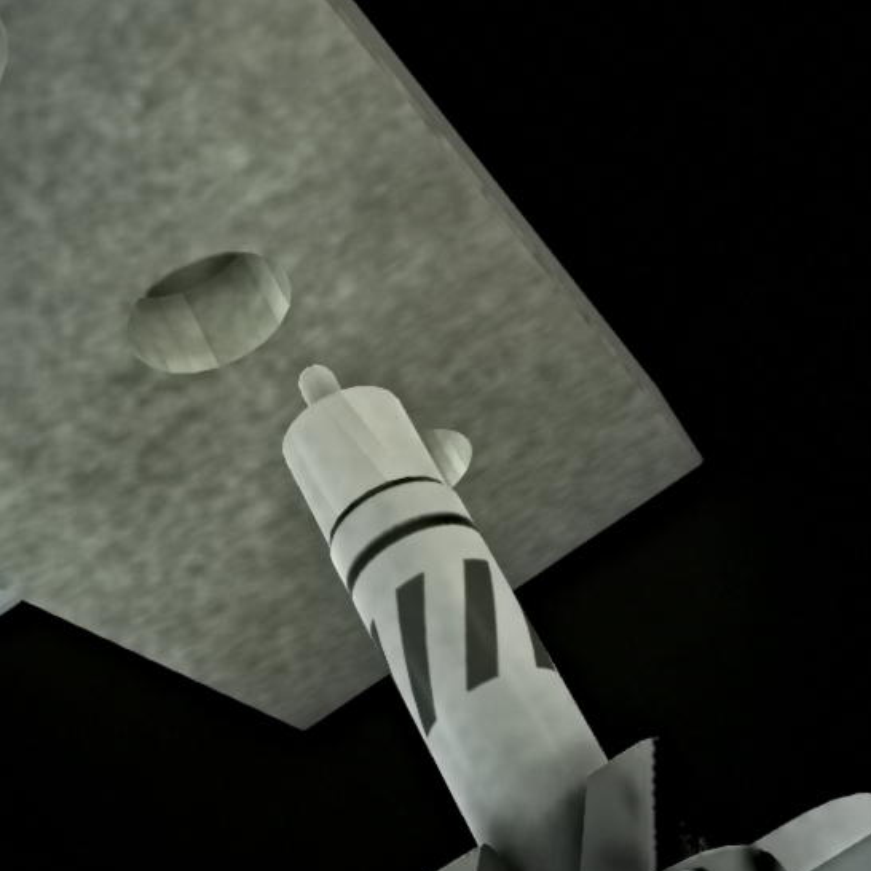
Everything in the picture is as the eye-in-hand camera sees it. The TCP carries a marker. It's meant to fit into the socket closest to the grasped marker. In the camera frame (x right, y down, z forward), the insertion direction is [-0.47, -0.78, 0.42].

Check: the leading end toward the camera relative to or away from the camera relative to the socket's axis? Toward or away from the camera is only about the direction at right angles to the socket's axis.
Toward
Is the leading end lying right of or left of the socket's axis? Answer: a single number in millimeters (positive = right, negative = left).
5.6
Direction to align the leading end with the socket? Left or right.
Left
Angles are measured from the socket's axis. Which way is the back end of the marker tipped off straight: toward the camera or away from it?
The back end is tipped toward the camera.
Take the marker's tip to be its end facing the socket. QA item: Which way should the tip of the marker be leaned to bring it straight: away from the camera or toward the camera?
The tip should be leaned 2° toward the camera.
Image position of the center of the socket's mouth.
[210, 314]
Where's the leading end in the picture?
[310, 370]
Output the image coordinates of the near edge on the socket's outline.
[182, 263]
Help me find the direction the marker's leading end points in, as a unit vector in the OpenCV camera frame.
[-0.47, -0.76, 0.44]
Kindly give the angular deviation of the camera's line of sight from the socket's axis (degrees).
51°
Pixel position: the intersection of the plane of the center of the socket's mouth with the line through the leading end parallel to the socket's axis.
[250, 257]
